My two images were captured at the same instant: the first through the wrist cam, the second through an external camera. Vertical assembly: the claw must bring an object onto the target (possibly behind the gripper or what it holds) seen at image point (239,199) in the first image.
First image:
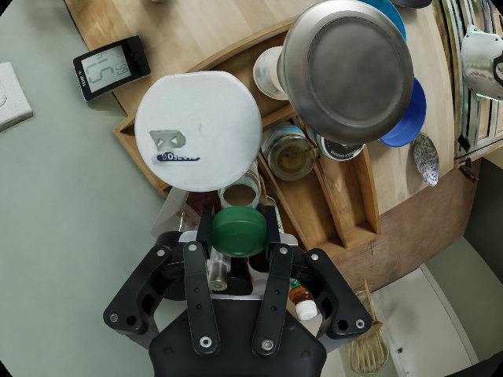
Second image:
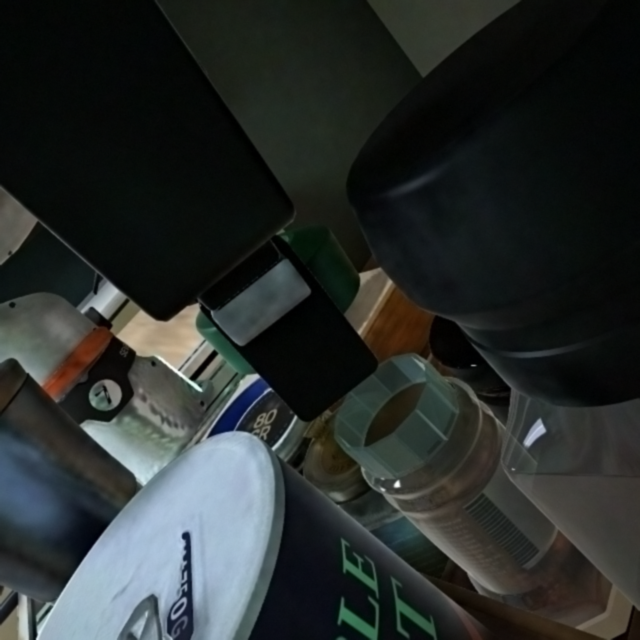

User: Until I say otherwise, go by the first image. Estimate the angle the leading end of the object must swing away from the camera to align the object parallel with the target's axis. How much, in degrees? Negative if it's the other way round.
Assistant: 7.4

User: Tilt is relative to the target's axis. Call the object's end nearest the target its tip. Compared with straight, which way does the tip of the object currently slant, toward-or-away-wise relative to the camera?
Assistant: Toward the camera

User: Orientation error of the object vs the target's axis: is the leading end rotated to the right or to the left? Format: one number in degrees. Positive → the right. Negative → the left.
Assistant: 0.1
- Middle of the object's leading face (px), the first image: (239, 225)
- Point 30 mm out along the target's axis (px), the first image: (239, 221)
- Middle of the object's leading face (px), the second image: (295, 319)
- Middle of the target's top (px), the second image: (379, 399)
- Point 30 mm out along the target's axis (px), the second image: (308, 331)
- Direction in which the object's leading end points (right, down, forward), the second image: [0.56, 0.74, 0.37]
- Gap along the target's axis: 35.0 mm
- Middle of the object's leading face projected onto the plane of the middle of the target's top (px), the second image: (379, 401)
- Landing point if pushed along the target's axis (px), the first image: (238, 199)
